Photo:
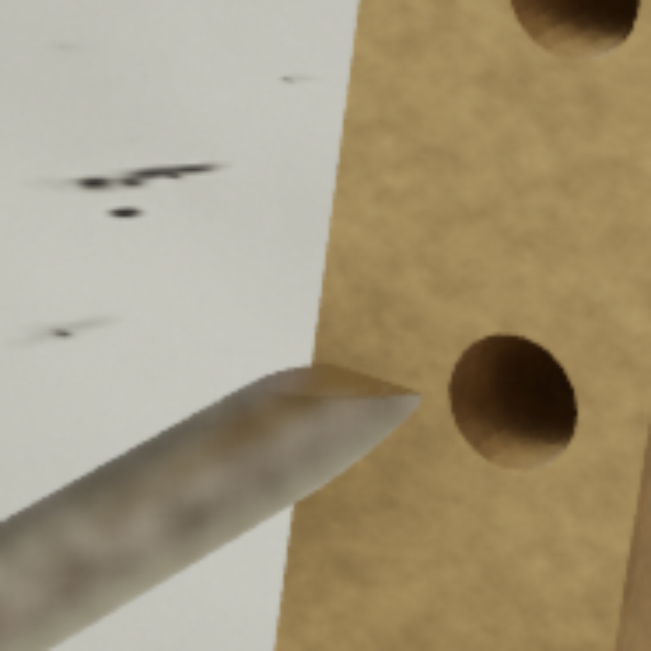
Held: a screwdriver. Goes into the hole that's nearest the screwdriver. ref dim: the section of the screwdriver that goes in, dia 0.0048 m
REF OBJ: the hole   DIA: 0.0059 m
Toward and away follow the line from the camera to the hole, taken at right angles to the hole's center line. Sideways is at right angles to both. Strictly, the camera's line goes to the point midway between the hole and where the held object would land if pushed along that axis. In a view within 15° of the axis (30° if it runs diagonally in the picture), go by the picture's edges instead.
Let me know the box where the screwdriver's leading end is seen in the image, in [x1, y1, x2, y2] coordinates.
[323, 353, 423, 415]
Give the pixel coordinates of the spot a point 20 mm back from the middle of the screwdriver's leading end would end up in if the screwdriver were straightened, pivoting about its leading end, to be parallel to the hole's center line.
(115, 537)
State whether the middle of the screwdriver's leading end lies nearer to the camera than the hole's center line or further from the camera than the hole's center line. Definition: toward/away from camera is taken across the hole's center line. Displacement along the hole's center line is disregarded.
Nearer
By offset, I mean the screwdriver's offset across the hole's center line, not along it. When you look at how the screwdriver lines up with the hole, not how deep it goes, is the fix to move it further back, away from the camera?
Yes
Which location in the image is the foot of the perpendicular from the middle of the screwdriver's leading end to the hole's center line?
(365, 495)
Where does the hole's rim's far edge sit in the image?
(461, 434)
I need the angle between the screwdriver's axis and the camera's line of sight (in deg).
32.5°
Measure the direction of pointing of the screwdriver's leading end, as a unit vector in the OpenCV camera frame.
[0.38, -0.32, 0.87]
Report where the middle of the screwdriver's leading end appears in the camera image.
(373, 384)
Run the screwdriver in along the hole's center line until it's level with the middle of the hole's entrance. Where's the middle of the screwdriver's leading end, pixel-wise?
(521, 296)
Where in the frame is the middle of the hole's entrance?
(512, 402)
